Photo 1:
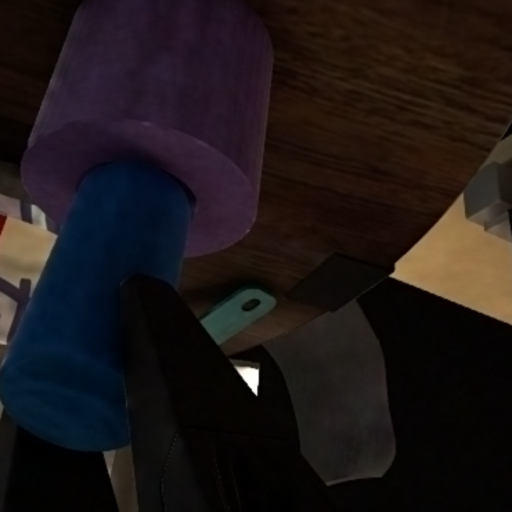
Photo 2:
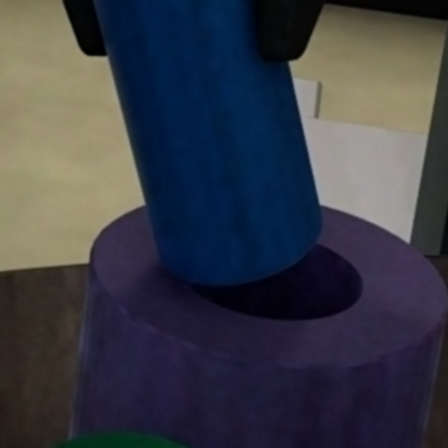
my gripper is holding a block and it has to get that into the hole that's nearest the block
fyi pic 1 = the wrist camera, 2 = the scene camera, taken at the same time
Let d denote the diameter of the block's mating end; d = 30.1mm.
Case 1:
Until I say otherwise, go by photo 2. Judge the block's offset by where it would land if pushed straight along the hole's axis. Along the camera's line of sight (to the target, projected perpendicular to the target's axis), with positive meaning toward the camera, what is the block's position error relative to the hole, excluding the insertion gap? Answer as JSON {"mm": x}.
{"mm": 1.6}
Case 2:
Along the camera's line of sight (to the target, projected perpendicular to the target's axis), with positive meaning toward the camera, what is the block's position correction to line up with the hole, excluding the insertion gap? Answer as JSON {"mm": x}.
{"mm": -1.6}
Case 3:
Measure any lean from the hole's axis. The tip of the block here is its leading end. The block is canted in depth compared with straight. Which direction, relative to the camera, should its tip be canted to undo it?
Toward the camera
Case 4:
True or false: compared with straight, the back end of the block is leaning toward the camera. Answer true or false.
true
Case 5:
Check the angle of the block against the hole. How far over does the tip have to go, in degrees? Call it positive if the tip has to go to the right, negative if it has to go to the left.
-18°
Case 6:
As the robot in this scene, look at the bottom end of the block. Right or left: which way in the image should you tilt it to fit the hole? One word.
left
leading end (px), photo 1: [133, 208]
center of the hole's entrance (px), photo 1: [135, 199]
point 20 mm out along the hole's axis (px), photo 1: [120, 264]
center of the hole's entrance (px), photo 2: [270, 274]
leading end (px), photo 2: [241, 240]
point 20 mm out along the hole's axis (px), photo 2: [285, 173]
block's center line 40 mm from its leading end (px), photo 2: [194, 45]
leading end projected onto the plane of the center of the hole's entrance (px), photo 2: [236, 273]
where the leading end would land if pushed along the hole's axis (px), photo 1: [138, 186]
